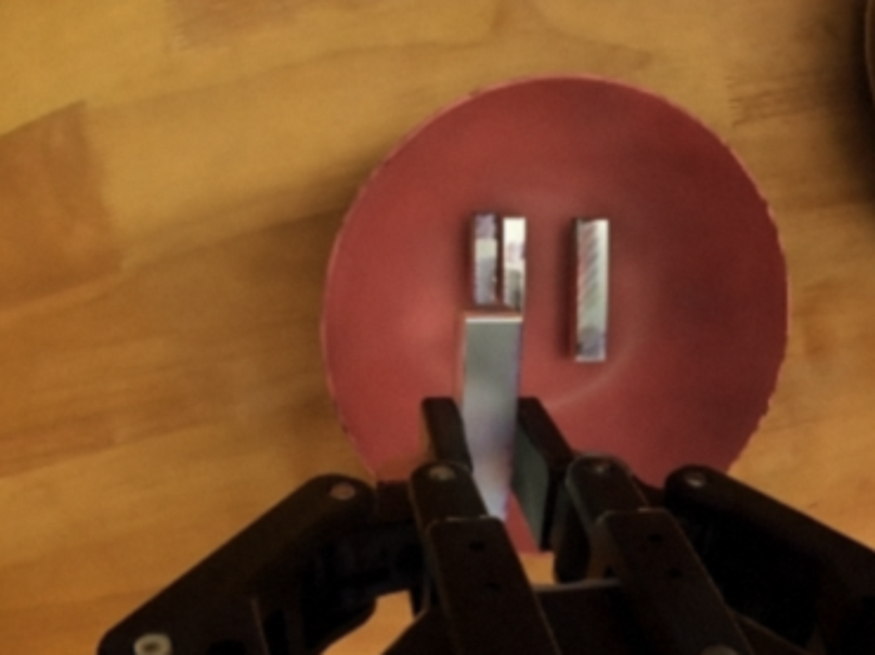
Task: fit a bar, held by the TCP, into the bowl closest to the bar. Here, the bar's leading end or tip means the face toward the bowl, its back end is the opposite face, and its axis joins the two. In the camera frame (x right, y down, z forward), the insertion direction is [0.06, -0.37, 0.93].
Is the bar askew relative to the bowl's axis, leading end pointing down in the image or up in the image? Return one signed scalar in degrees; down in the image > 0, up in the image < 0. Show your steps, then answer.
Leading end at [475, 417]
10 mm back along its center line: [483, 432]
If it were straight, that would be at [482, 432]
The difference has a component of 0.3 px down in the image
At about 3.97 px/mm, that's 0.3 / 3.97 = 0.1 mm
Its back end leans asin(0.1 / 10) = 1° that way, so its leading end points up in the image
Final answer: -1
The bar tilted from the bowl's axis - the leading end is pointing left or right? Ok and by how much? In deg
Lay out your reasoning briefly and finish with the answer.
Leading end at [475, 417]
10 mm back along its center line: [483, 432]
If it were straight, that would be at [482, 432]
The difference has a component of 1.1 px right
At about 4.15 px/mm, that's 1.1 / 4.15 = 0.3 mm
Its back end leans asin(0.3 / 10) = 2° that way, so its leading end points left
Final answer: Left, 2°
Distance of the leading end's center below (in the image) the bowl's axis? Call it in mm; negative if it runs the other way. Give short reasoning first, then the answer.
Leading end at [475, 417], bowl at [578, 334]
Gap along the axis ≈ 56.6 mm
Pushed straight in, it lands at [449, 357]
Its miss has a component of 27.6 px down in the image
Scale that way ≈ 2.97 px/mm
Offset = 27.6 / 2.97 = 9.3 mm
Final answer: +9.3
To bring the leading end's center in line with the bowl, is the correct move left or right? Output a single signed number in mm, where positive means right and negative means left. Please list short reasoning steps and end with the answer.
Leading end at [475, 417], bowl at [578, 334]
Gap along the axis ≈ 56.6 mm
Pushed straight in, it lands at [449, 357]
Its miss has a component of 126.9 px left
Scale that way ≈ 2.96 px/mm
Offset = 126.9 / 2.96 = 42.9 mm
Final answer: +42.9
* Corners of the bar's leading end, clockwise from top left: [454, 302], [507, 303], [492, 519], [444, 520]
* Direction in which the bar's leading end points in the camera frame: [0.03, -0.38, 0.93]
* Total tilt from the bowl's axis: 2°
